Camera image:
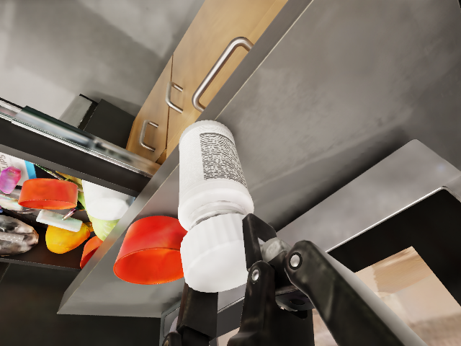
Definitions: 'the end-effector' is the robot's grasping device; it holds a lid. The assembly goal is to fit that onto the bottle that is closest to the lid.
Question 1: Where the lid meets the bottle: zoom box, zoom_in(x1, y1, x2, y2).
zoom_in(150, 190, 270, 310)
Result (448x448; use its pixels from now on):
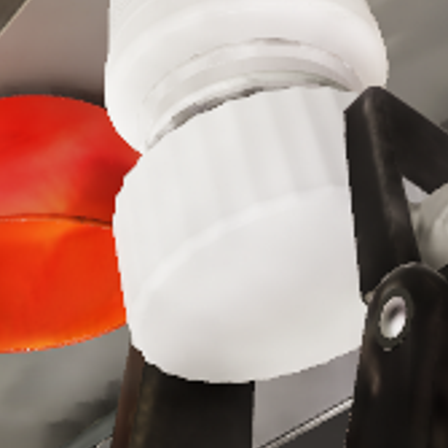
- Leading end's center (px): (267,192)
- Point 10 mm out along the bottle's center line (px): (266,214)
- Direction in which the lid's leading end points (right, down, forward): [-0.27, -0.59, 0.76]
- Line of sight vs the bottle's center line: 58.5 degrees
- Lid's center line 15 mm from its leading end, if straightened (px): (279,279)
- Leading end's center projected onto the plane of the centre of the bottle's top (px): (262,161)

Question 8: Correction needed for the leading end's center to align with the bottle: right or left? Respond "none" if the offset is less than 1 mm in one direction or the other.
none

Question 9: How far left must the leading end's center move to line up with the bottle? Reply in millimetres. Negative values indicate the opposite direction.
0.6

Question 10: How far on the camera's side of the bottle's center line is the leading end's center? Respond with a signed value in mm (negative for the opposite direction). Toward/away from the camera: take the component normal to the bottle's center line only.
-0.4

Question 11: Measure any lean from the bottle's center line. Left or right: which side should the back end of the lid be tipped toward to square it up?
Left

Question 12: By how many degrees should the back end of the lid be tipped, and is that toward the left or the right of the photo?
6.4°, toward the left.

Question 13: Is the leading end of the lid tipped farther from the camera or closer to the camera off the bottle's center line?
Farther

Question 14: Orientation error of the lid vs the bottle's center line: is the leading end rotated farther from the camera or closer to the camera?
Farther
